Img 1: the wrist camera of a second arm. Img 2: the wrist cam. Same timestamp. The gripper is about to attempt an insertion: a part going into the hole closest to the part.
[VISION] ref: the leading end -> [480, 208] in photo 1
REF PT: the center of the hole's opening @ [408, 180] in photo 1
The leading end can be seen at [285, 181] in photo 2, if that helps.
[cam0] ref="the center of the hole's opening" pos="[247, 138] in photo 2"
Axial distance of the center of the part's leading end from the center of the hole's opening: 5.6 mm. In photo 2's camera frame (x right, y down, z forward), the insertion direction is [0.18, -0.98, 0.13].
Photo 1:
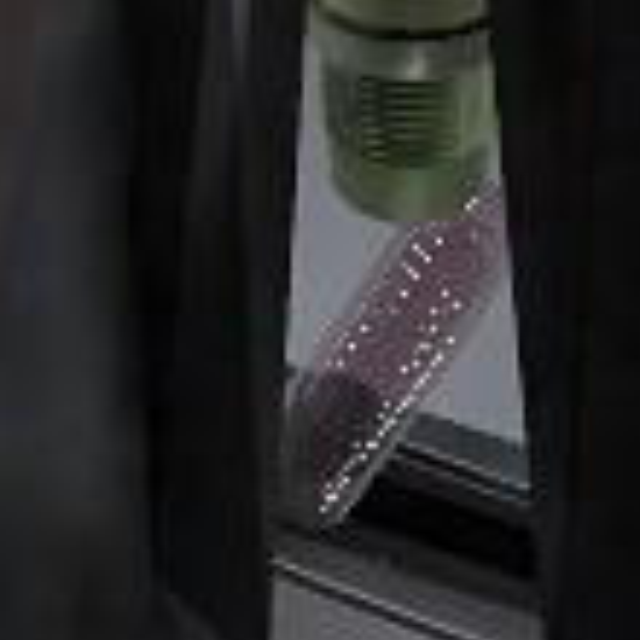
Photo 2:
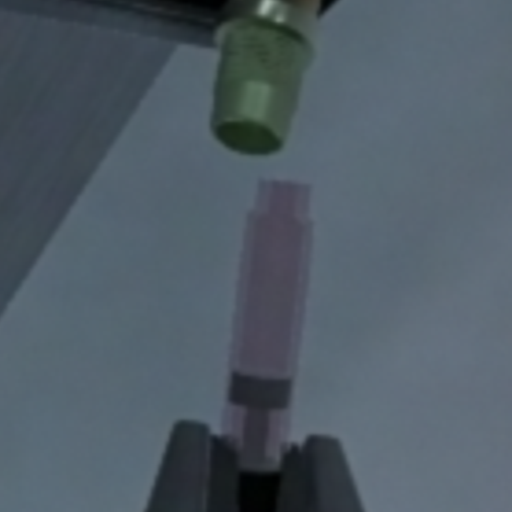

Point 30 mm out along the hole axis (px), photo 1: [407, 549]
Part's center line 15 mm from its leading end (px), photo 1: [375, 367]
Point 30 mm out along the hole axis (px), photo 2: [194, 411]
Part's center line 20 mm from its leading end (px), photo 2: [262, 375]
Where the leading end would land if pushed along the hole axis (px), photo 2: [295, 129]
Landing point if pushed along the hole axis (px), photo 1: [483, 130]
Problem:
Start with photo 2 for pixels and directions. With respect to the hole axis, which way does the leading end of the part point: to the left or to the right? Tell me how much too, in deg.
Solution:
5° left
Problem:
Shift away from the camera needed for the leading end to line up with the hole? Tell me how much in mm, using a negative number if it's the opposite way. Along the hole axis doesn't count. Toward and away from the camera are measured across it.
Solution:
4.2
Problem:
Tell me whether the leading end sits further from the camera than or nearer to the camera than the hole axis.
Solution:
Nearer
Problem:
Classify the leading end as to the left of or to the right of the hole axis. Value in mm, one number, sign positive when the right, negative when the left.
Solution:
4.7
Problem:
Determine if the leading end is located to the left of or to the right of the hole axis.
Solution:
Right
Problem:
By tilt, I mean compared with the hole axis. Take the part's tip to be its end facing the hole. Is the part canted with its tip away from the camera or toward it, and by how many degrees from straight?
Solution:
Tip toward the camera, 24°
